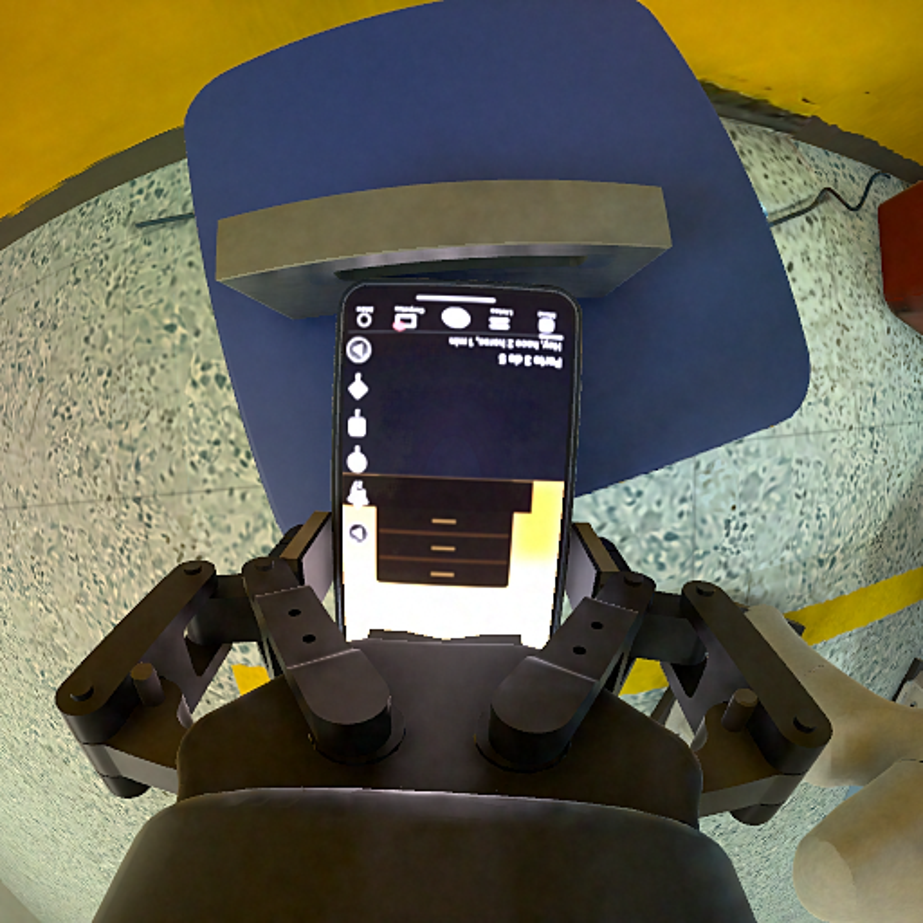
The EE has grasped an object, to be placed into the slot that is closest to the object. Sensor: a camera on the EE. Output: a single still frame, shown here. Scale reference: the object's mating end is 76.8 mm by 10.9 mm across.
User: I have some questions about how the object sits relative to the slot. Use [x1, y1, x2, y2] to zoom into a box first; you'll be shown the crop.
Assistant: [180, 150, 730, 700]
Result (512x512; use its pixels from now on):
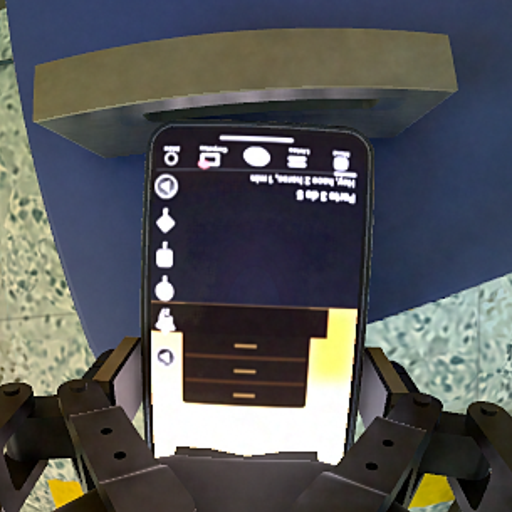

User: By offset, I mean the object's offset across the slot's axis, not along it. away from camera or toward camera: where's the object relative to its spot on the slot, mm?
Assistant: away from camera, 5.6 mm
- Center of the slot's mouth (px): (261, 106)
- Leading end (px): (262, 123)
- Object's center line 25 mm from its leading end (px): (258, 195)
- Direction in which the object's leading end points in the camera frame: [0.04, -0.99, -0.12]
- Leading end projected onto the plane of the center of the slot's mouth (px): (261, 111)
